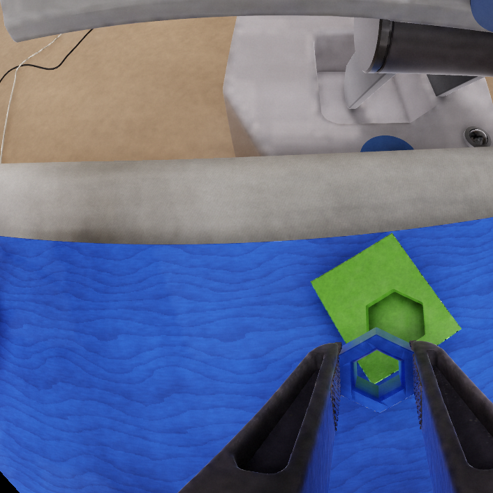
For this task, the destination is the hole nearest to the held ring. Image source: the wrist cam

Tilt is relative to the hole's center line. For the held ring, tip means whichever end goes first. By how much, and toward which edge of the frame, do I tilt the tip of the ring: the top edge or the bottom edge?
14° toward the bottom edge
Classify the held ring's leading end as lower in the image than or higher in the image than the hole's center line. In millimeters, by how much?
lower, 15.8 mm
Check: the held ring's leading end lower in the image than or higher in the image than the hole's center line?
lower
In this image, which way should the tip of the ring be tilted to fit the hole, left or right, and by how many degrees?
Right, 6 degrees
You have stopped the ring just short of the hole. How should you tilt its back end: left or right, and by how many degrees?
Left, 6°
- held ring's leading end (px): (377, 363)
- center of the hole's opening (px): (395, 320)
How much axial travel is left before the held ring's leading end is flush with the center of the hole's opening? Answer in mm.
Can't tell exactly when looking along the axis: roughly 17 to 31 mm. A look from the side would help.
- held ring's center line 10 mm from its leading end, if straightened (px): (373, 364)
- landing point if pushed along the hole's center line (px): (386, 360)
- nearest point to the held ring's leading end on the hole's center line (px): (389, 312)
